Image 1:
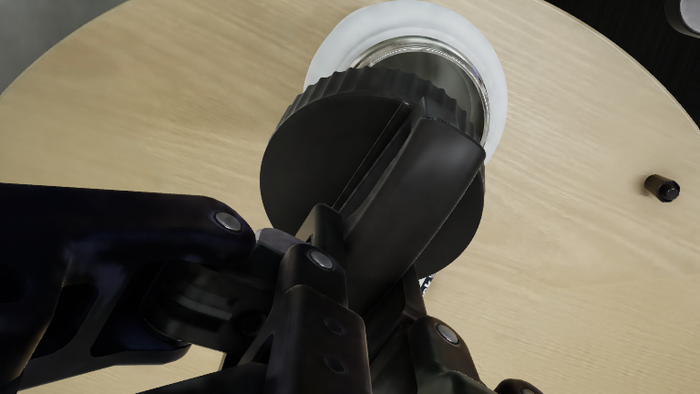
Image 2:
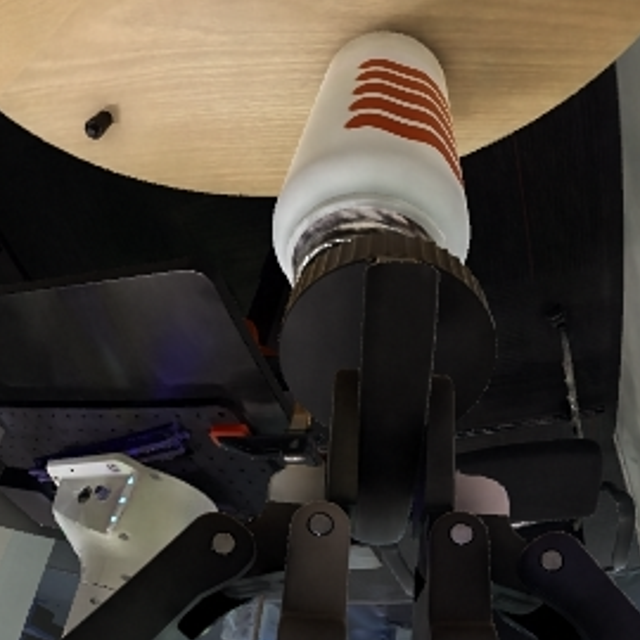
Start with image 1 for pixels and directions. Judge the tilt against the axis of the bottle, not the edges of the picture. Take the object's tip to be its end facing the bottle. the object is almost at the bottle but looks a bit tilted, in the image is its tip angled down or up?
its tip is angled up.

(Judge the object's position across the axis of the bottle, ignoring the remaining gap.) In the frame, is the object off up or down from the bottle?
down

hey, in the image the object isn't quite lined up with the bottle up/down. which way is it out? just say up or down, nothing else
down

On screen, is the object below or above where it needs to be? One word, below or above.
below

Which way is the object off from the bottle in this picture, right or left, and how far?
Left, 15.4 mm

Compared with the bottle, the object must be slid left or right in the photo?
Right

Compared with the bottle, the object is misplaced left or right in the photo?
Left

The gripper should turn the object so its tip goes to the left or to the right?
So the tip goes to the left.

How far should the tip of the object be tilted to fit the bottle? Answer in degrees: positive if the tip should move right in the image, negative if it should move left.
-10°

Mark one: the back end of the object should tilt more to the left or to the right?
right
